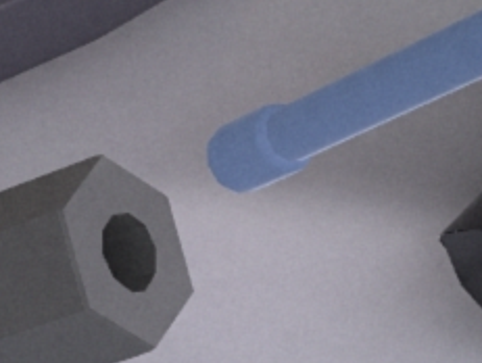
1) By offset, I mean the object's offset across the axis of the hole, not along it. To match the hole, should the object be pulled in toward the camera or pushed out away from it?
Pushed out
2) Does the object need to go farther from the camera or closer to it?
Farther from the camera, by 3 mm.
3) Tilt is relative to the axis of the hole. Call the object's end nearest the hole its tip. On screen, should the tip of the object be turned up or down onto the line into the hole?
up
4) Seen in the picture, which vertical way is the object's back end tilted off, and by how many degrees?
Up, 5°
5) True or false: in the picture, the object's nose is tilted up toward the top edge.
False
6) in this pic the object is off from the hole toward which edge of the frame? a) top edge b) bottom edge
a
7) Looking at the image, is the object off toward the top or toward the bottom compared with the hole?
It's off toward the top of the image.
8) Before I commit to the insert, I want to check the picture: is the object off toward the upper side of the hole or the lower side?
It's off toward the upper side in the picture.
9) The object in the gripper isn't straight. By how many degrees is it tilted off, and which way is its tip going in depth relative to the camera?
8°, tip away from the camera
